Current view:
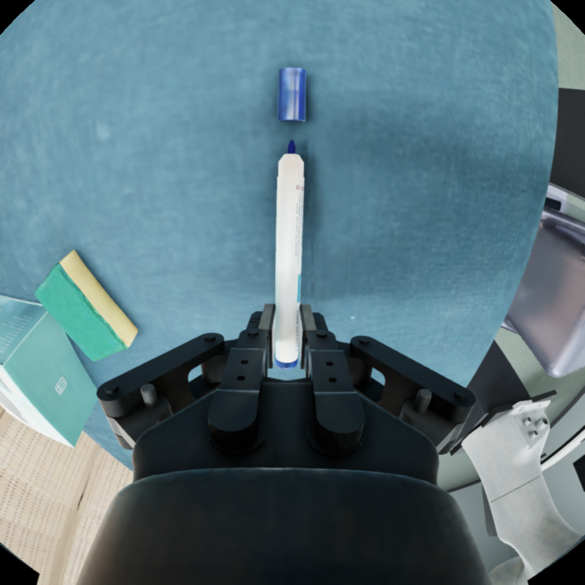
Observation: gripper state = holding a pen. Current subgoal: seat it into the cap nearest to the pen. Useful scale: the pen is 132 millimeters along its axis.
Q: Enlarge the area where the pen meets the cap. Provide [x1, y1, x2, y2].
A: [230, 90, 330, 190]
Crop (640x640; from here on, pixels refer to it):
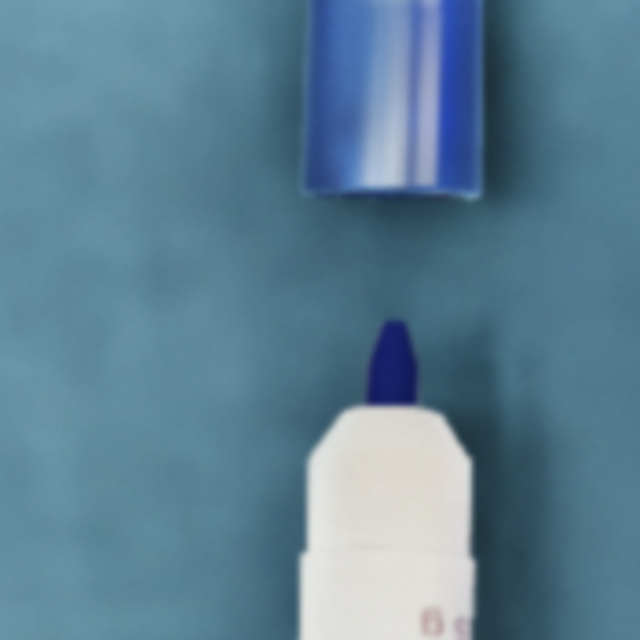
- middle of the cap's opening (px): (390, 195)
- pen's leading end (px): (394, 323)
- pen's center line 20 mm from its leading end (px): (387, 555)
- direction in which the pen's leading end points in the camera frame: [0.03, -0.95, -0.32]
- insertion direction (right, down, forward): [0.02, -0.83, -0.56]
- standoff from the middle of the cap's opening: 11.3 mm
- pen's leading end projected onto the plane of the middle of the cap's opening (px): (397, 191)
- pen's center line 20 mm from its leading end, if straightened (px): (390, 553)
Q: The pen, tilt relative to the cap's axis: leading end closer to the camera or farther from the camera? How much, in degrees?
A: farther, 16°
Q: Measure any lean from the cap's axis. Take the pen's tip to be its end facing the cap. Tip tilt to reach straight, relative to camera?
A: 16° toward the camera.
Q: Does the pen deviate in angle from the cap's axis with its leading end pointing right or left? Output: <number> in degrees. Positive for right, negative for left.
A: +1
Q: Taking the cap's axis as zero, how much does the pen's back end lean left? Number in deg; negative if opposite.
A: +1
